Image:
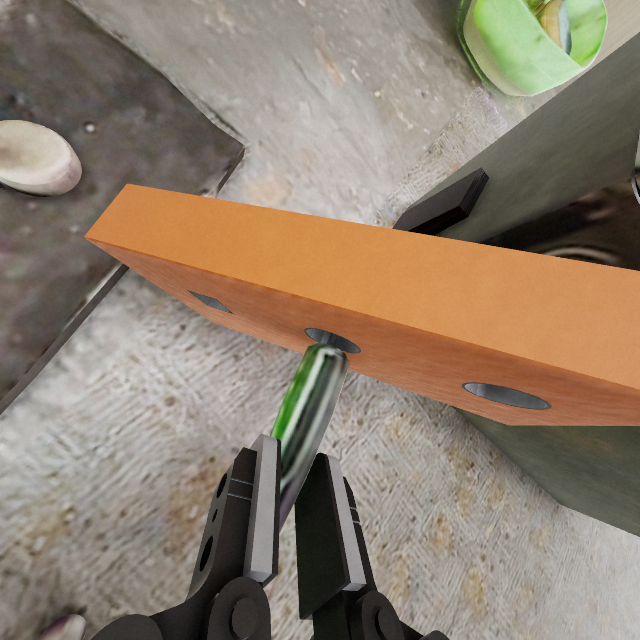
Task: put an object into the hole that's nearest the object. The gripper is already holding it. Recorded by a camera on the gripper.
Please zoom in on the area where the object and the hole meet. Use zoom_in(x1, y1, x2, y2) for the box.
zoom_in(240, 330, 440, 530)
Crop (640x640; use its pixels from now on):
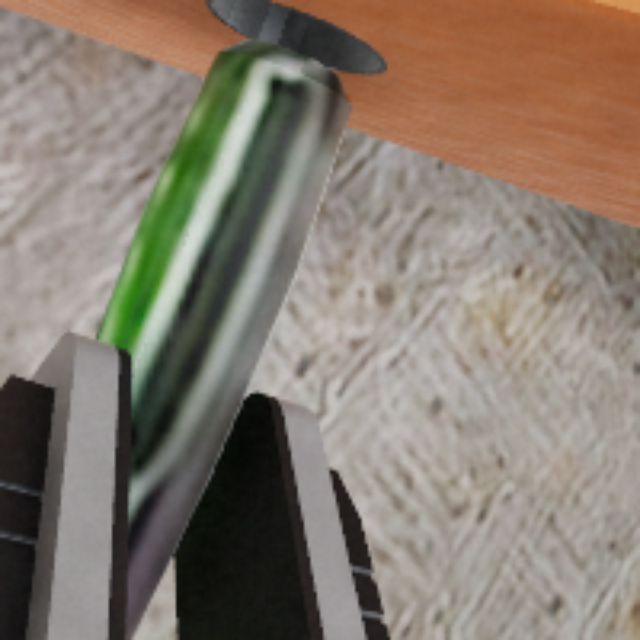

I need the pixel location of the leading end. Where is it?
[291, 61]

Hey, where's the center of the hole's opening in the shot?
[294, 36]

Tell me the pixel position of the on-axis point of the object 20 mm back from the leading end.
[234, 204]

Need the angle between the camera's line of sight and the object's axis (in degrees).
79

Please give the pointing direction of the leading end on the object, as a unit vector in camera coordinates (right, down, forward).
[0.38, -0.88, 0.29]

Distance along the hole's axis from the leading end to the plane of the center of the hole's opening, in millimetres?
2.7 mm

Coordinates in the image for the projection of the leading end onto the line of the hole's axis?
[287, 54]

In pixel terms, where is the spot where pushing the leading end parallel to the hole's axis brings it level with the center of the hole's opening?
[298, 43]

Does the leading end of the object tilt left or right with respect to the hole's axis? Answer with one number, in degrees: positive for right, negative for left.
+1

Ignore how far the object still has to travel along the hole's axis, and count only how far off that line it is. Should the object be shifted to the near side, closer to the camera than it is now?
Yes

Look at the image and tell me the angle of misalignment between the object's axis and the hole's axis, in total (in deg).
1
